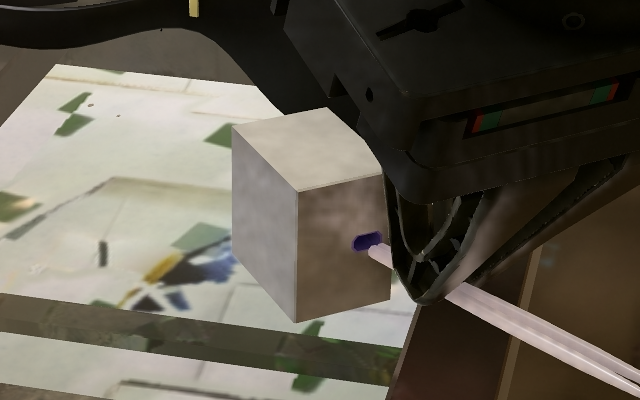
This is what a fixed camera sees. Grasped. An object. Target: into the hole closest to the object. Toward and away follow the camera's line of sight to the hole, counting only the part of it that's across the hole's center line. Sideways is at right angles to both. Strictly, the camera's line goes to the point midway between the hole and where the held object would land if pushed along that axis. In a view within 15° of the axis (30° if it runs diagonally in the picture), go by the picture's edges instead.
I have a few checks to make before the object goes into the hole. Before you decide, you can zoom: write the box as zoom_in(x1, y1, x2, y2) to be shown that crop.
zoom_in(330, 200, 430, 300)
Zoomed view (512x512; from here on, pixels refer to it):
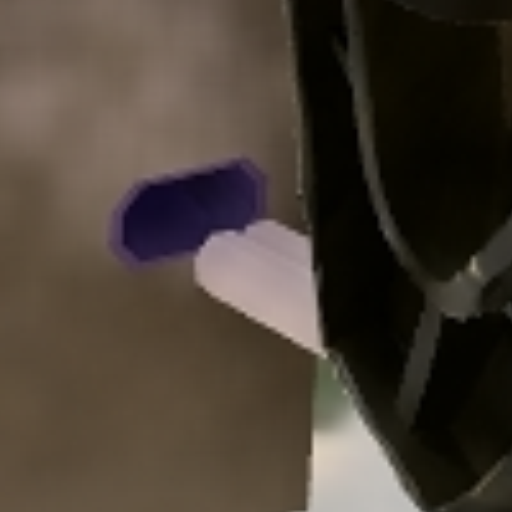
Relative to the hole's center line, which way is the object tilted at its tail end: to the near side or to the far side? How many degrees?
Near side, 8°
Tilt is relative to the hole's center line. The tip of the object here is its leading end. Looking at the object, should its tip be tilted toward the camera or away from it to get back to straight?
toward
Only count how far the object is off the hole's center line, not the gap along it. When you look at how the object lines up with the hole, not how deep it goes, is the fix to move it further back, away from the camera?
No
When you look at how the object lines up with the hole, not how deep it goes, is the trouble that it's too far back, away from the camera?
Yes
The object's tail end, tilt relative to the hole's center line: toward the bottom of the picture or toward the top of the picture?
Up
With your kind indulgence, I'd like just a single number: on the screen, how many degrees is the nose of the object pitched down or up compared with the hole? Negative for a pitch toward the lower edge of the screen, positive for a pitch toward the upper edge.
-10°
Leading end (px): [241, 258]
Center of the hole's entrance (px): [189, 213]
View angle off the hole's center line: 41°
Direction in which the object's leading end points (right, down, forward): [-0.47, -0.23, 0.85]
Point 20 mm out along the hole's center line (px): [402, 423]
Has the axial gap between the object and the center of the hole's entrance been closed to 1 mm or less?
Yes
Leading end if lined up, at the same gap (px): [197, 222]
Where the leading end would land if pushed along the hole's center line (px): [233, 249]
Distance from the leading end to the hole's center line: 3.4 mm
